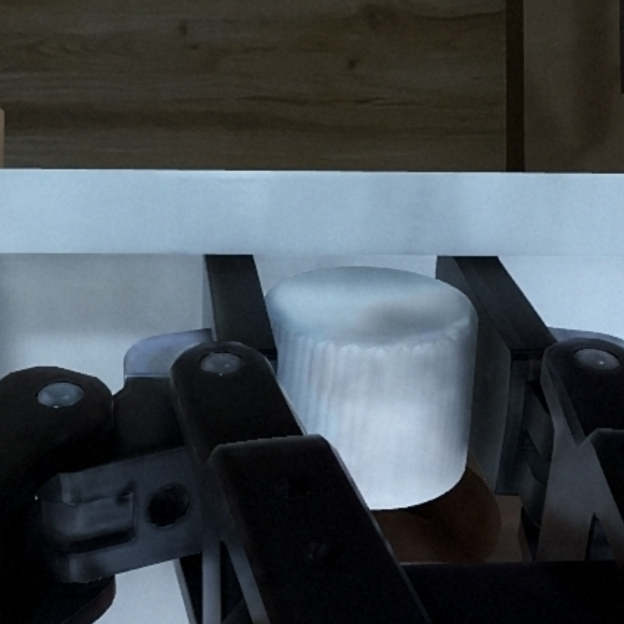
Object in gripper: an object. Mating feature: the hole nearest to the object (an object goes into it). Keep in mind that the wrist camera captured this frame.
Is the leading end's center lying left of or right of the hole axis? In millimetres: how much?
5.6 mm left
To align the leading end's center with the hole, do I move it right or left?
Right
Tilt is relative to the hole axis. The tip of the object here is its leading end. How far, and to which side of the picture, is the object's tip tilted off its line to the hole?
3.2° to the right
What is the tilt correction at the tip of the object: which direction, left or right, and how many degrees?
Left, 3.2°
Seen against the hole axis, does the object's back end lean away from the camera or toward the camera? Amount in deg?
8.3° away
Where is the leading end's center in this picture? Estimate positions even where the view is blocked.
(356, 451)
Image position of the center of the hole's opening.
(390, 502)
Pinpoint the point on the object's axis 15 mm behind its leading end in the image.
(360, 355)
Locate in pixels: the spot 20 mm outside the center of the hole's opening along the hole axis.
(403, 388)
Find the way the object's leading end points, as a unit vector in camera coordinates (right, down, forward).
[0.01, 0.96, 0.27]
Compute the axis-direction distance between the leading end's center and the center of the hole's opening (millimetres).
8.4
